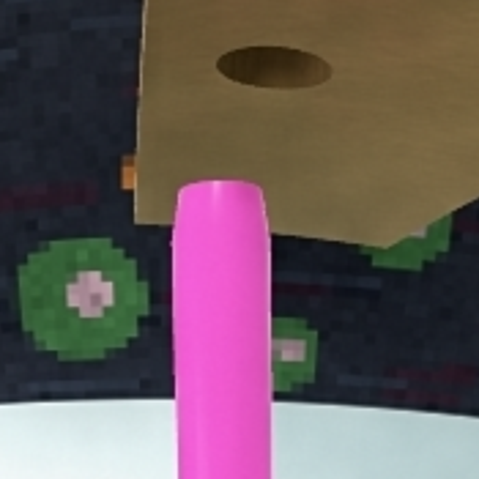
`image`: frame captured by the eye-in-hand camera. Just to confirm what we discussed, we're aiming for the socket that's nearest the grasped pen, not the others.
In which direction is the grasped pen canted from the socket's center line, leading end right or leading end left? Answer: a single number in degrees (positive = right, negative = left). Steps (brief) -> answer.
Leading end at (220, 190)
20 mm back along its center line: (224, 442)
If it were straight, that would be at (200, 442)
The difference has a component of 23.6 px right
At about 13.26 px/mm, that's 23.6 / 13.26 = 1.8 mm
Its back end leans asin(1.8 / 20) = 5° that way, so its leading end points left
=> -5
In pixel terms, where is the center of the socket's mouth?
(274, 68)
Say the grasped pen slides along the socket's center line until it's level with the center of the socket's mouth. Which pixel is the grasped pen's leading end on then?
(232, 64)
